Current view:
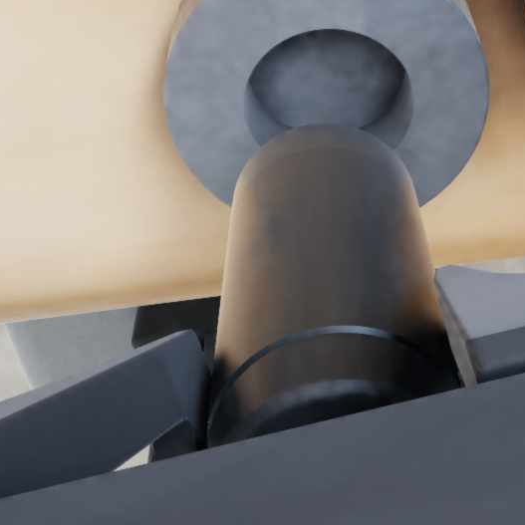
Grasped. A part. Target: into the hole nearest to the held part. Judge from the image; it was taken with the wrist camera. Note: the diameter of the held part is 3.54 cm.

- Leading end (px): [325, 209]
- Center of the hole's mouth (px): [329, 106]
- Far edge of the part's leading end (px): [331, 290]
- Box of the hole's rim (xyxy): [243, 29, 413, 176]
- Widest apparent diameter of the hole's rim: 170 px
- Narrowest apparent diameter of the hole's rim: 147 px
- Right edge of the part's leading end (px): [416, 203]
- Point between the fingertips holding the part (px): [328, 340]
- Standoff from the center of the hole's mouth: 39 mm
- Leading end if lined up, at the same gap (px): [337, 206]
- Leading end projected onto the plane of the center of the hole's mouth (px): [319, 108]
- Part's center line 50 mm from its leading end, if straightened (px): [336, 398]

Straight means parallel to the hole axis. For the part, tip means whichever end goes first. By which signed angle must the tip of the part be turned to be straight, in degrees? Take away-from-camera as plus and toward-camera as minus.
-13.0°

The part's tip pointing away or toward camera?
away
